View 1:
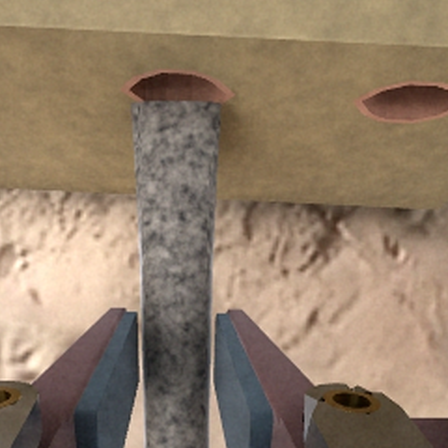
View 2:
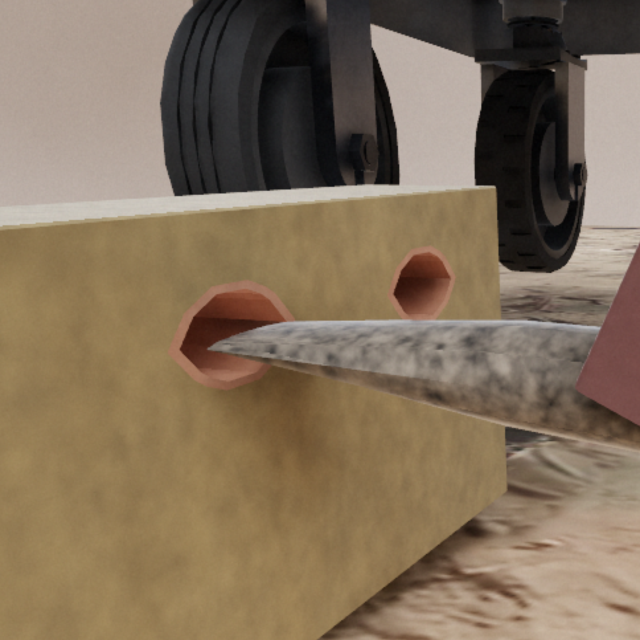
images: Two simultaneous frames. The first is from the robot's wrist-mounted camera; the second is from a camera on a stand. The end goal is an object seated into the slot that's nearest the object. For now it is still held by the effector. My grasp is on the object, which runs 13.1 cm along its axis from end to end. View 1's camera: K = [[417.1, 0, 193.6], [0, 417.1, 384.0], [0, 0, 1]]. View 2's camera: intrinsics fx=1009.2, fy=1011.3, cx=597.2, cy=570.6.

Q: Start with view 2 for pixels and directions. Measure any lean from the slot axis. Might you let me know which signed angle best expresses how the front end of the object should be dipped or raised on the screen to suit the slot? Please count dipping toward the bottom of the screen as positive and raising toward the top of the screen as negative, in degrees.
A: +4°

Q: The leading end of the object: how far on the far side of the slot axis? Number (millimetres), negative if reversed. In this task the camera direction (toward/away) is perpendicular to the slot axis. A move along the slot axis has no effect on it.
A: -0.2

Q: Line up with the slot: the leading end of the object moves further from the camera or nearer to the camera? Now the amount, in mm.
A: 0.2 mm further

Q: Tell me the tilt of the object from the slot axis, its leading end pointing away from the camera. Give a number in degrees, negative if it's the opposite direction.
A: -4

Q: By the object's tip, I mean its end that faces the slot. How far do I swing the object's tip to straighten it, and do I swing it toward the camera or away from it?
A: 4°, away from the camera
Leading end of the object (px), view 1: (176, 103)
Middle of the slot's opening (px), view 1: (177, 92)
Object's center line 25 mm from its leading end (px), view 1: (176, 199)
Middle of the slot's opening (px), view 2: (237, 334)
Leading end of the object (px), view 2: (253, 335)
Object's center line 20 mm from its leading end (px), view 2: (377, 353)
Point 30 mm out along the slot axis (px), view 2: (417, 345)
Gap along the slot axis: 3.1 mm
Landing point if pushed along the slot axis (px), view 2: (236, 334)
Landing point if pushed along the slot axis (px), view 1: (176, 91)

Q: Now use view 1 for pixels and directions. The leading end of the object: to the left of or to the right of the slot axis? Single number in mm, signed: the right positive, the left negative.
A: -0.2
